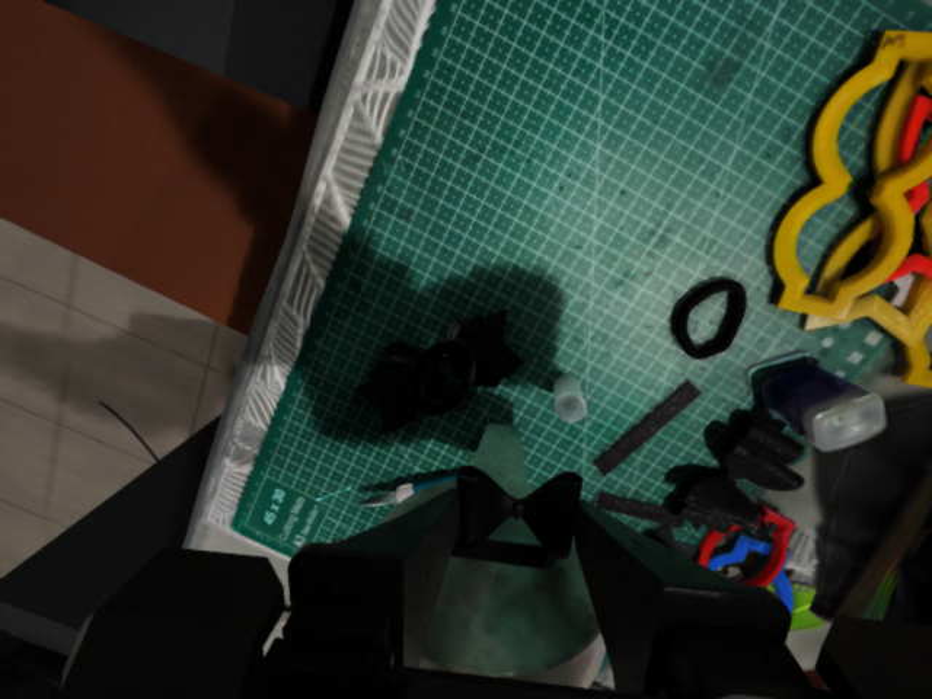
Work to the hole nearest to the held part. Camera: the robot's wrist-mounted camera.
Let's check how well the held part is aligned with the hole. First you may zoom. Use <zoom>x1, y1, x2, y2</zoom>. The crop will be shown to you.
<zoom>340, 340, 680, 680</zoom>
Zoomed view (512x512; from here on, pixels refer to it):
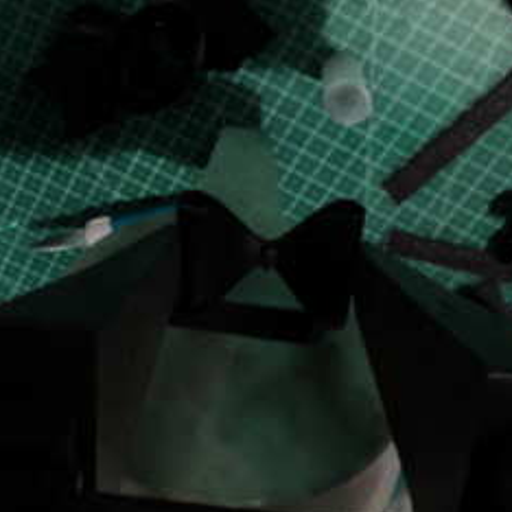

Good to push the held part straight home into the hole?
Not yet. Swing the held part's tail end 3.9° closer to the camera, pivoting on its leading end. Move the held part 9.7 mm left. Then guide it straight in.

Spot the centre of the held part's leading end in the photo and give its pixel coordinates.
(261, 313)

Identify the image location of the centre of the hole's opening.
(225, 317)

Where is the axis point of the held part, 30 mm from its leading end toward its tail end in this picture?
(269, 214)

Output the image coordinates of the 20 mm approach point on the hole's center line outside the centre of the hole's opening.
(228, 257)

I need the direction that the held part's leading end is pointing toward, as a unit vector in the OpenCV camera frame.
[-0.04, 0.96, 0.27]

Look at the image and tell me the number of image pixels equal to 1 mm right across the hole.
3.7

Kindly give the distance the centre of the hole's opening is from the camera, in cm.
19.9 cm

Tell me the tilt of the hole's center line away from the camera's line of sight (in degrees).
46.5°

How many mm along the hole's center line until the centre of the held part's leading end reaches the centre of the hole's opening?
3.1 mm

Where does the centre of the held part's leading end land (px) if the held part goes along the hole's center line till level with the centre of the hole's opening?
(260, 322)

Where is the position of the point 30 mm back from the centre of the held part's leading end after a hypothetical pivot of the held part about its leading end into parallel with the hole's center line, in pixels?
(269, 219)
